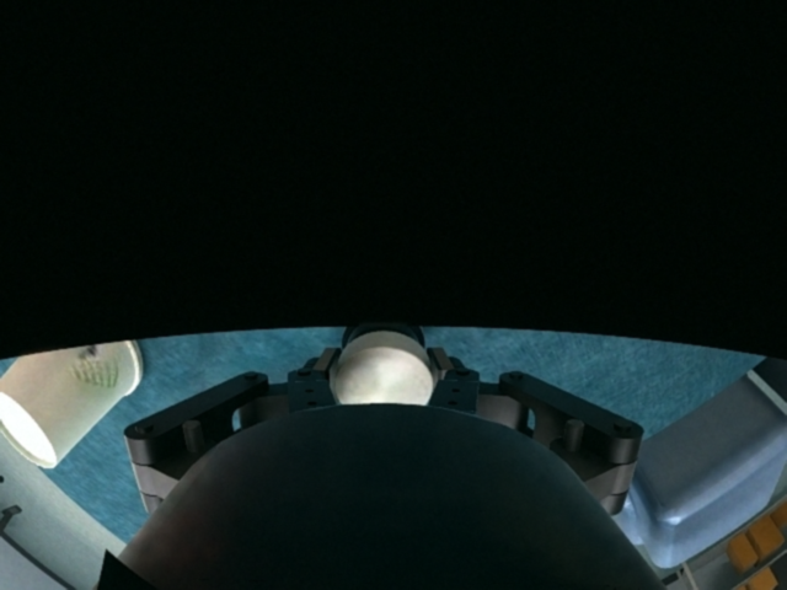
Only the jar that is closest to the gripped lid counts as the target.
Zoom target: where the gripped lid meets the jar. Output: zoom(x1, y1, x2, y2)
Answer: zoom(330, 290, 470, 430)
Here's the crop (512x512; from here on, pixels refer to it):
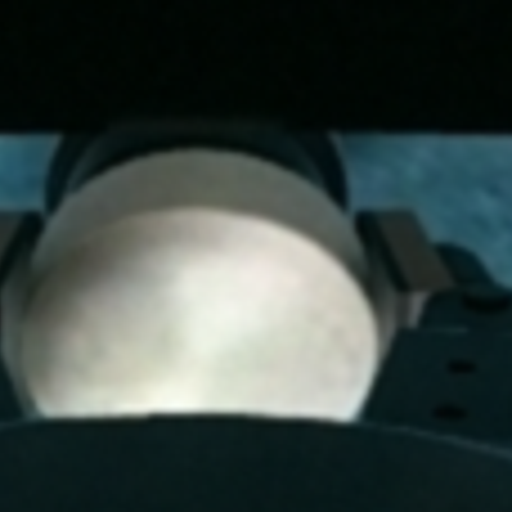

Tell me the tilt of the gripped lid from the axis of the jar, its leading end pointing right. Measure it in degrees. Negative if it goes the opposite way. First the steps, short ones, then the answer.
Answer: Leading end at [199, 292]
10 mm back along its center line: [199, 345]
If it were straight, that would be at [198, 344]
The difference has a component of 0.8 px right
At about 8.97 px/mm, that's 0.8 / 8.97 = 0.1 mm
Its rear end leans asin(0.1 / 10) = 1° that way, so its leading end points left
=> -1

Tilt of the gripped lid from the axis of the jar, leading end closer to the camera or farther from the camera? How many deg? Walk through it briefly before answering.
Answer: Leading end at [199, 292]
10 mm back along its center line: [199, 345]
If it were straight, that would be at [198, 344]
The difference has a component of 1.2 px farther from the camera
At about 6.99 px/mm, that's 1.2 / 6.99 = 0.2 mm
Its rear end leans asin(0.2 / 10) = 1° that way, so its leading end points closer to the camera
=> 1° closer

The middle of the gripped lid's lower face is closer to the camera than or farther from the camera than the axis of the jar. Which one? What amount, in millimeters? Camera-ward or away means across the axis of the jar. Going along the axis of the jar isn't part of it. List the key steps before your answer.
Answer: Leading end at [199, 292], jar at [194, 263]
Gap along the axis ≈ 8.8 mm
Pushed straight on, it lands at [199, 249]
Its miss has a component of 13.3 px closer to the camera
Scale that way ≈ 6.66 px/mm
Offset = 13.3 / 6.66 = 2.0 mm
=> 2.0 mm closer
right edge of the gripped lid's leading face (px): [369, 293]
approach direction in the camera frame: [-0.01, -0.42, 0.91]
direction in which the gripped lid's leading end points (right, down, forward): [-0.02, -0.44, 0.90]
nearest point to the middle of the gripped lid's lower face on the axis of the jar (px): [194, 305]
